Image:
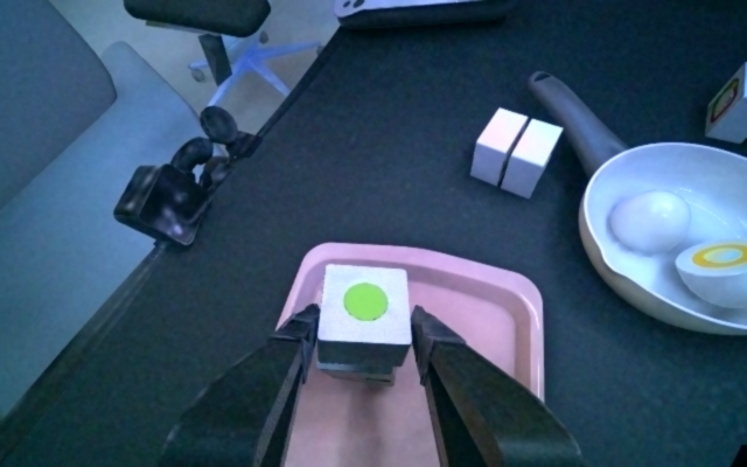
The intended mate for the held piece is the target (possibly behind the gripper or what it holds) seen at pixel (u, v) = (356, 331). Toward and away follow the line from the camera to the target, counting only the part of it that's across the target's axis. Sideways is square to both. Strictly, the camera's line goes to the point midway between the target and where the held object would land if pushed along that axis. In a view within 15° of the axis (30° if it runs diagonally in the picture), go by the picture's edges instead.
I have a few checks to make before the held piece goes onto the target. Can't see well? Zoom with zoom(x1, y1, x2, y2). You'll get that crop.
zoom(270, 220, 460, 410)
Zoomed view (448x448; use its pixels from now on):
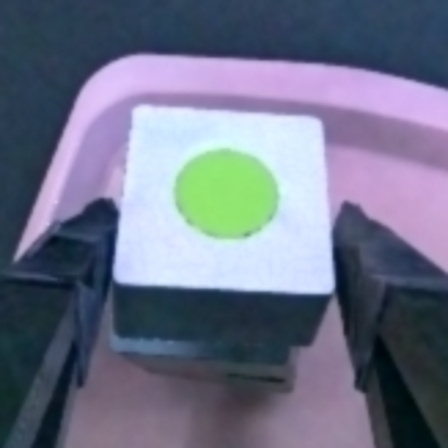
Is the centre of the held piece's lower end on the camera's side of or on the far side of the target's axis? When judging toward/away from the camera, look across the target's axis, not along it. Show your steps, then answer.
Bottom at (217, 252), target at (205, 264)
Gap along the axis ≈ 11.7 mm
Pushed straight on, it lands at (225, 267)
Its miss has a component of 13.0 px towards the camera
Scale that way ≈ 4.72 px/mm
Offset = 13.0 / 4.72 = 2.8 mm
Final answer: Camera's side
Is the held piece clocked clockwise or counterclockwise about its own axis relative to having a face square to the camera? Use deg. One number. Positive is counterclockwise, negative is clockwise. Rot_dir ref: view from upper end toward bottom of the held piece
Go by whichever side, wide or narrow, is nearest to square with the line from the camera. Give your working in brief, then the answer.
Across its bottom, its midline runs from (122, 246) to (309, 257)
Square to the camera, that would run from (124, 236) to (309, 267)
So it's rolled about 7° counterclockwise
Final answer: 7
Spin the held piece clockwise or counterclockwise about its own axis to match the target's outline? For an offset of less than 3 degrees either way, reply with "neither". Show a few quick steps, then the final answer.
Across its bottom, its midline runs from (122, 246) to (309, 257)
Matched to the target, that would run from (123, 239) to (310, 264)
So it's rolled about 5° counterclockwise
Final answer: Clockwise
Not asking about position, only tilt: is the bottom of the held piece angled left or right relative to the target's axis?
Left
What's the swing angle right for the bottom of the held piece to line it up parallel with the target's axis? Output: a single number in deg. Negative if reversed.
18
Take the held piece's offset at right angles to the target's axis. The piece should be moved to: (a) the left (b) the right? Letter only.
a
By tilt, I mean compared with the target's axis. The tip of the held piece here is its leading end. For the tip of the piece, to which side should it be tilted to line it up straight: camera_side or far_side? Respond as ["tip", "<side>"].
["tip", "far_side"]
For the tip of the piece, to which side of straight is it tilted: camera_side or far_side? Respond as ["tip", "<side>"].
["tip", "camera_side"]
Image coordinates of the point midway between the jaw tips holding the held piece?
(222, 214)
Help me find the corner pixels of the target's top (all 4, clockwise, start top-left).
(132, 176), (300, 183), (289, 366), (104, 352)
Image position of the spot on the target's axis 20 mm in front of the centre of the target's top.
(188, 237)
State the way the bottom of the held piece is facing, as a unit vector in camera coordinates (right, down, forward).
[-0.11, 0.69, 0.72]
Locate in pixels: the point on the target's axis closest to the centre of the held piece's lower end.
(196, 249)
